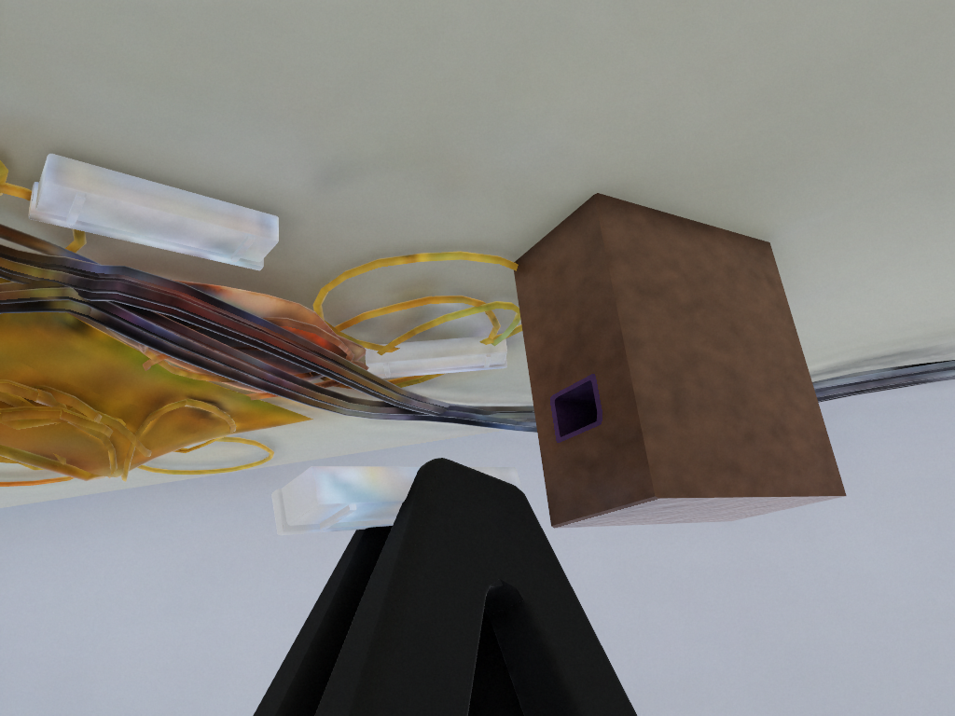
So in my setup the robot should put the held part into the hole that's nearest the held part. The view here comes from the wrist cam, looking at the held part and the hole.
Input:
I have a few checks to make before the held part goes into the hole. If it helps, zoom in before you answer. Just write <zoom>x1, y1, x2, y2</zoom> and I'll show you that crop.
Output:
<zoom>290, 306, 700, 716</zoom>
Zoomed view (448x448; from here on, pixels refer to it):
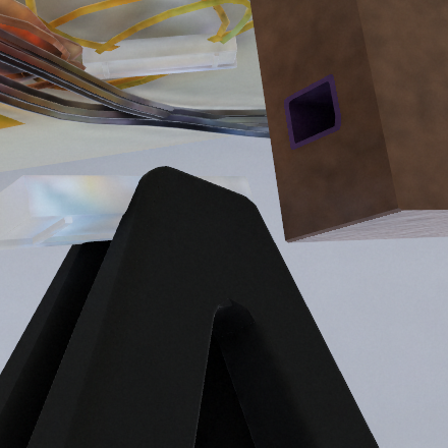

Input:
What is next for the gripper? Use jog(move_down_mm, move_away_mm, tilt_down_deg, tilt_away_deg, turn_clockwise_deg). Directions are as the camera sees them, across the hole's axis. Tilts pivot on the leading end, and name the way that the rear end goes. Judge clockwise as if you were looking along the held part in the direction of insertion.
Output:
jog(-11.8, -1.7, 0, 14, 9)

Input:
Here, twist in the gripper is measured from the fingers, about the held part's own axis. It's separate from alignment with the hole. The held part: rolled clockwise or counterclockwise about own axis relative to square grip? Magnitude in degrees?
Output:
clockwise, 0.7°

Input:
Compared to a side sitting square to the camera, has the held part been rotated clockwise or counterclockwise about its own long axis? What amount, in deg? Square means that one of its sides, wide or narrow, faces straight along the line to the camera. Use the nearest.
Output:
counterclockwise, 19.4°

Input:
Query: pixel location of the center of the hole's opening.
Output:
[311, 112]

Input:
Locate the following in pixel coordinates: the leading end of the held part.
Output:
[234, 205]

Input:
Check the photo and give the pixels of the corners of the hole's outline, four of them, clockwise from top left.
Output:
[288, 101], [328, 80], [336, 125], [294, 143]

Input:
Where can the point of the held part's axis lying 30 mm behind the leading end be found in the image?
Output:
[18, 212]

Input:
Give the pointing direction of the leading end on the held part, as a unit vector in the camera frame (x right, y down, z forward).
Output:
[0.71, 0.11, 0.70]

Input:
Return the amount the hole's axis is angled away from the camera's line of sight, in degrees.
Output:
50.6°

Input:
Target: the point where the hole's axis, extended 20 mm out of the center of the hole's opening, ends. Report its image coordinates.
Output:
[177, 102]

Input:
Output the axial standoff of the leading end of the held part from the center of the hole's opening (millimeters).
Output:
10.5 mm

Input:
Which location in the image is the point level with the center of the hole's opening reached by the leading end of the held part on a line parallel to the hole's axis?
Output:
[301, 204]
